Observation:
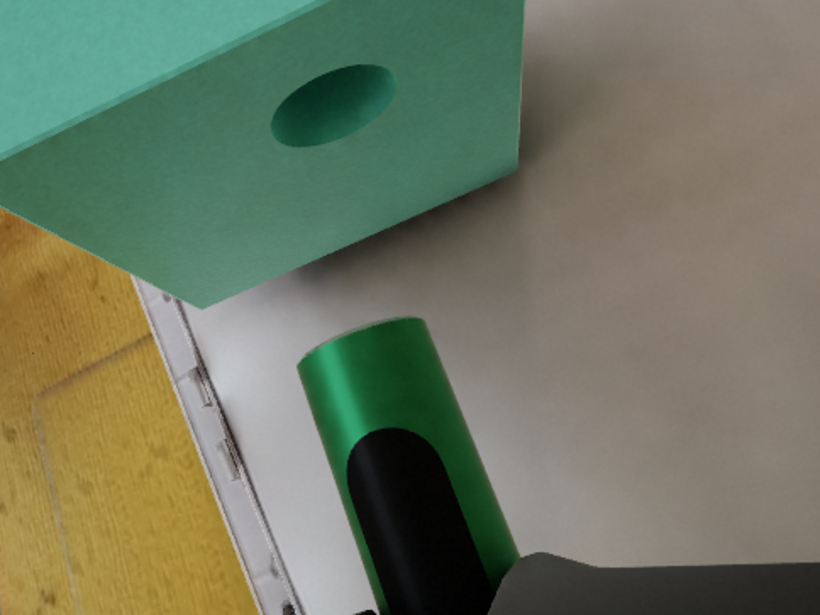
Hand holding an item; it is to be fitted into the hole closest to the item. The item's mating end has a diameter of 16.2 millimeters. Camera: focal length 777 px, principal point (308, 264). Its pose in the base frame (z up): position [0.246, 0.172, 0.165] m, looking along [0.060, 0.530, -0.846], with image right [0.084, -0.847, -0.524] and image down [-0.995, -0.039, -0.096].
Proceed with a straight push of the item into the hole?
Not yet. Move the item 8.6 mm right and 10.0 mm away from the camera. Then guide it straight in.
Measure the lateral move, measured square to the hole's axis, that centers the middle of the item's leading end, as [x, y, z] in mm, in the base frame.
[2.0, -3.5, -12.5]
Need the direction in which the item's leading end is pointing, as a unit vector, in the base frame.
[0.88, 0.48, -0.02]
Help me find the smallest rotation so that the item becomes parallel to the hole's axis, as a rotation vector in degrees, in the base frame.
[1, -1, 1]
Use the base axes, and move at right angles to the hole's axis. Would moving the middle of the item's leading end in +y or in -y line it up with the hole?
-y
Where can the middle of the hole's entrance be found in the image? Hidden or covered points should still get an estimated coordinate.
(334, 108)
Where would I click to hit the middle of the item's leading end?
(358, 340)
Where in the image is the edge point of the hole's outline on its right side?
(397, 80)
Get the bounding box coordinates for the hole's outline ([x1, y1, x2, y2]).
[270, 64, 397, 147]
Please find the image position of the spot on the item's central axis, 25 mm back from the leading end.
(439, 556)
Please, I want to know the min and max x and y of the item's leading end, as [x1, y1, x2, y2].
[293, 311, 423, 366]
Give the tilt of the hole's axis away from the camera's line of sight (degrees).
62 degrees
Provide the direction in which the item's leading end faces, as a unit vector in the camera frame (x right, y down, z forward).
[-0.32, -0.89, 0.32]
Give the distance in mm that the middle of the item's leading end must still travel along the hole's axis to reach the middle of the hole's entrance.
34.4 mm
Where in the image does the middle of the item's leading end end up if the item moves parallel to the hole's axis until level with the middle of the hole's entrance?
(262, 99)
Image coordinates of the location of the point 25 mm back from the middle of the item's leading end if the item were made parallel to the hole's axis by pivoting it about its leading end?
(444, 553)
